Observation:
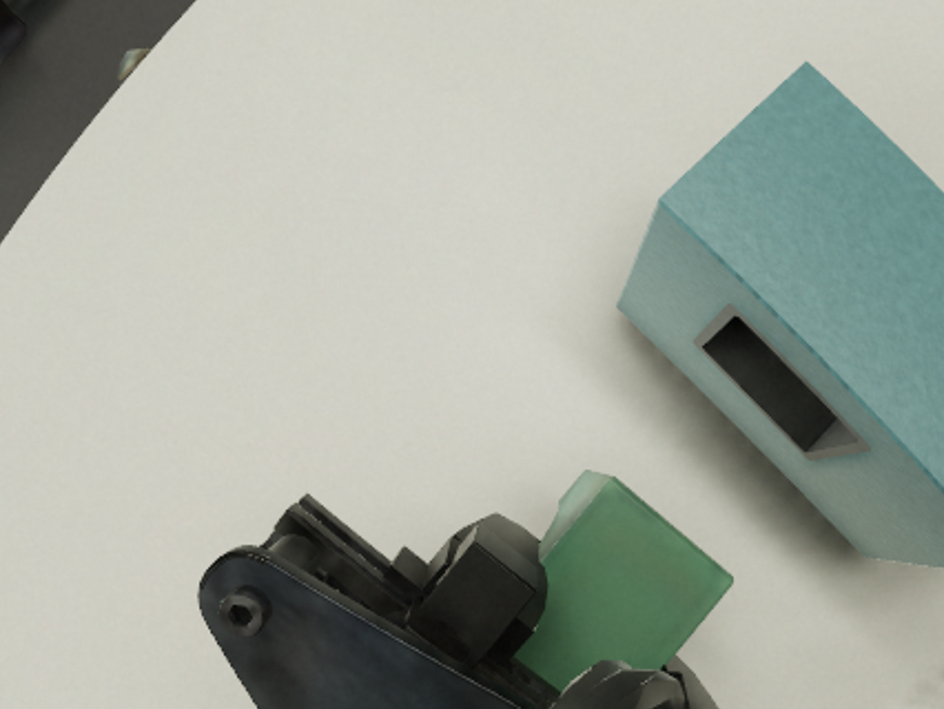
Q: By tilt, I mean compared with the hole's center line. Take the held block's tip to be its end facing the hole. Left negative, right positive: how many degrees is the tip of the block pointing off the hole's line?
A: -5°
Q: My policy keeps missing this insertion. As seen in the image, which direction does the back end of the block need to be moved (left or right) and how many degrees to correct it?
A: Left, 5 degrees
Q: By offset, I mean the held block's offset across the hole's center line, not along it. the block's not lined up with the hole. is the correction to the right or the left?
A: to the left
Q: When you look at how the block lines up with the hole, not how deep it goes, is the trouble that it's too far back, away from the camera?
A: No
